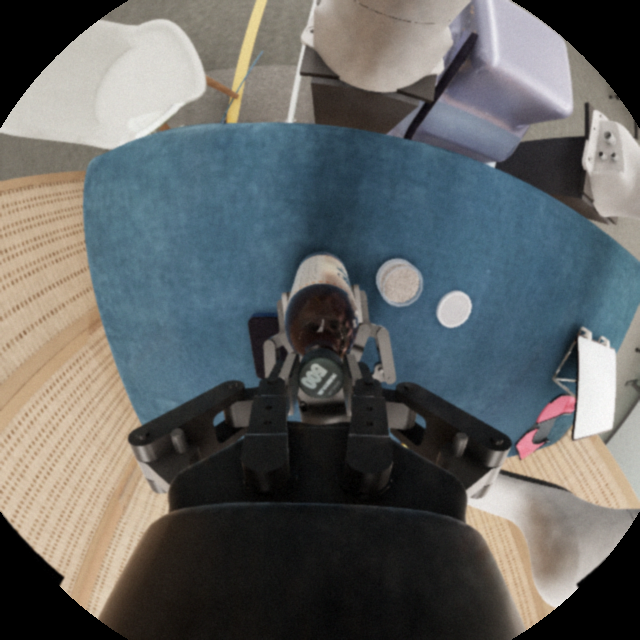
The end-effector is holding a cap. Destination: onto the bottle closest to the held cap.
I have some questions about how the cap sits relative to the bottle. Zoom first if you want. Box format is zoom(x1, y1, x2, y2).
zoom(270, 320, 370, 420)
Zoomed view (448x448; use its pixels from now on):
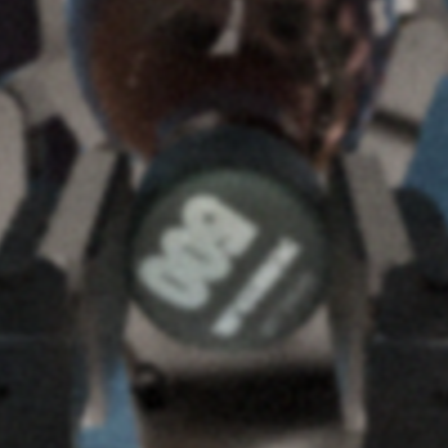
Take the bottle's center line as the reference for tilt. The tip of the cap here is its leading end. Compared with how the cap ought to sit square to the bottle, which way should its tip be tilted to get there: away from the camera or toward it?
Toward it
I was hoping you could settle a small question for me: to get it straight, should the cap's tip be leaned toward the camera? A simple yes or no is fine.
Yes
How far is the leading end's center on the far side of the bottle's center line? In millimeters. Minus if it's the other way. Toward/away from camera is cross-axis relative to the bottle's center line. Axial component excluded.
-0.6
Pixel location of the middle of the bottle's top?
(229, 177)
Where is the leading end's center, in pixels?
(229, 217)
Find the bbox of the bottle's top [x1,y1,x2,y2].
[149, 110, 309, 238]
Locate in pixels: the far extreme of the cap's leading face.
(228, 303)
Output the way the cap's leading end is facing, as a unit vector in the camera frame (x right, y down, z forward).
[0.02, -0.23, 0.97]
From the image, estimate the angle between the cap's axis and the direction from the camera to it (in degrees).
24.1°
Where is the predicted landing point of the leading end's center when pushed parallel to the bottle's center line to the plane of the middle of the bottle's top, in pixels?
(229, 174)
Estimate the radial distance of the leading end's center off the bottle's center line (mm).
0.6 mm
